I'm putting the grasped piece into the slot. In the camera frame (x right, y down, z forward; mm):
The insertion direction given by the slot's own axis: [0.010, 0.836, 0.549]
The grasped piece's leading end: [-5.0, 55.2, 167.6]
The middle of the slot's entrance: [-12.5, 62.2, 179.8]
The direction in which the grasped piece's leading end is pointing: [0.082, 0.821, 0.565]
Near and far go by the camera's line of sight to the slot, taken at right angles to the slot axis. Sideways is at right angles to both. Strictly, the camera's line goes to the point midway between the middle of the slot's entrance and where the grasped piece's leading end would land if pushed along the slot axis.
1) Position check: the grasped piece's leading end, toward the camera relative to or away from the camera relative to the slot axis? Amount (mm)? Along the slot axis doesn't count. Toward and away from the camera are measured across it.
Toward, 7 mm
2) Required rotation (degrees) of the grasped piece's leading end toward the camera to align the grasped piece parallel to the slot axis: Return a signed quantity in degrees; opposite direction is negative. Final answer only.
0.8
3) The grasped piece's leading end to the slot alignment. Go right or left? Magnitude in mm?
Left, 7 mm
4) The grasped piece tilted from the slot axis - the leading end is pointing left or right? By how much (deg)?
Right, 4.2°
